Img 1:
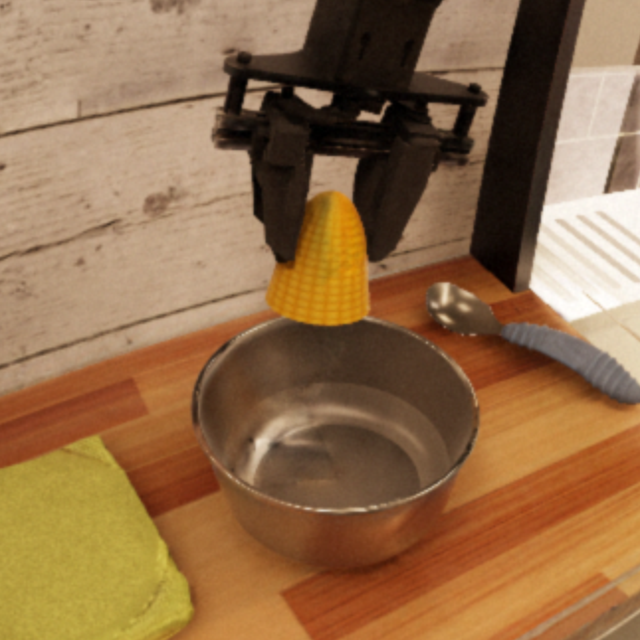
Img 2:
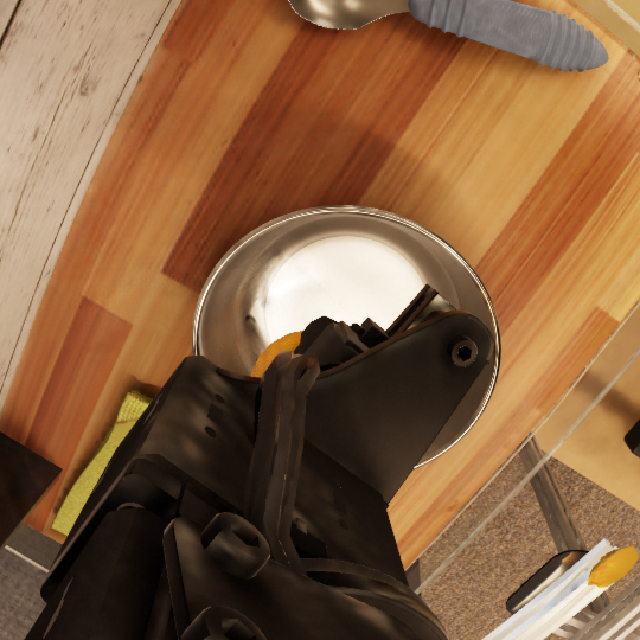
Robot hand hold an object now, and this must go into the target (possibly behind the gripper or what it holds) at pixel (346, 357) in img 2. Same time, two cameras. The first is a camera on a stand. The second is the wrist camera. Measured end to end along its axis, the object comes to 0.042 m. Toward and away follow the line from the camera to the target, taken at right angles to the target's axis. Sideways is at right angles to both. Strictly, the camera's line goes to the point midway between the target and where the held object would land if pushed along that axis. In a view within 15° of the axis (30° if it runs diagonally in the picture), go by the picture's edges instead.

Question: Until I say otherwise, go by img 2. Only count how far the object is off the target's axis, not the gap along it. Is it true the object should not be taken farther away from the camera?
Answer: No

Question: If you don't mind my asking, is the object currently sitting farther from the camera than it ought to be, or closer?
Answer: closer

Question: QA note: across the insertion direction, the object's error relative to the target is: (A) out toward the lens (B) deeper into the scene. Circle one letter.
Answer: A

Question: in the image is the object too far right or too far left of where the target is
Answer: too far left

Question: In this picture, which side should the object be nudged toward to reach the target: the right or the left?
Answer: It should be nudged toward the right.

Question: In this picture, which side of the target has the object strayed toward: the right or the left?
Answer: It has strayed toward the left.

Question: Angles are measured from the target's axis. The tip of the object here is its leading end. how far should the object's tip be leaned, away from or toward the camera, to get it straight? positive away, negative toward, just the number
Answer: -12.3°

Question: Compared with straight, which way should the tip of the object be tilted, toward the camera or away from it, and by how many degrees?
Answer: Toward the camera, 12.3°

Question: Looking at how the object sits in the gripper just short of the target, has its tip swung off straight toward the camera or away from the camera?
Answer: Its tip has swung 12.3° away from the camera.
